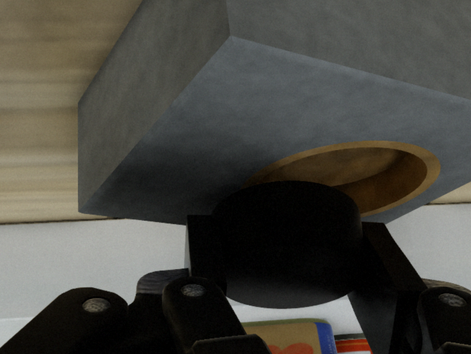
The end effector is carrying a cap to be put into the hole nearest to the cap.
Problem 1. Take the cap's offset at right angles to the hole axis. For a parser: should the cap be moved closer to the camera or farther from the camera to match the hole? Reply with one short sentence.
It should be moved closer to the camera.
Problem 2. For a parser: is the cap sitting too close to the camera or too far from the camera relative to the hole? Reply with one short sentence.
It is too far from the camera.
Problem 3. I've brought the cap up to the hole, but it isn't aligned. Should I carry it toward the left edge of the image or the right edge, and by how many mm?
The right edge, 14.7 mm
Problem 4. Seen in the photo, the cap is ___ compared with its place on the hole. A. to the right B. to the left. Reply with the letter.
B
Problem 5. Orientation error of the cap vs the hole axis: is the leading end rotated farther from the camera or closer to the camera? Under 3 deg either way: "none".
Farther
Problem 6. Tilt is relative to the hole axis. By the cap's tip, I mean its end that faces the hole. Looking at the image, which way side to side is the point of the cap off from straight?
Right
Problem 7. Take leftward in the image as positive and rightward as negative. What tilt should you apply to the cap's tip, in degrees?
3°
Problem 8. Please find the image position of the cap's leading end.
(283, 221)
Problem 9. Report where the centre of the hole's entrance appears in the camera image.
(336, 188)
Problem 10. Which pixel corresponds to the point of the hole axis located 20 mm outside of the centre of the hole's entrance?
(350, 263)
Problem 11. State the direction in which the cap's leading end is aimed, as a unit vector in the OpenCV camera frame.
[0.02, -0.83, 0.56]
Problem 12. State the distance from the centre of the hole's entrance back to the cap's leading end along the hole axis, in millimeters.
5.0 mm
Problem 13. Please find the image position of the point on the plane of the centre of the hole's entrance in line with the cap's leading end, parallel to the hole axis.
(280, 204)
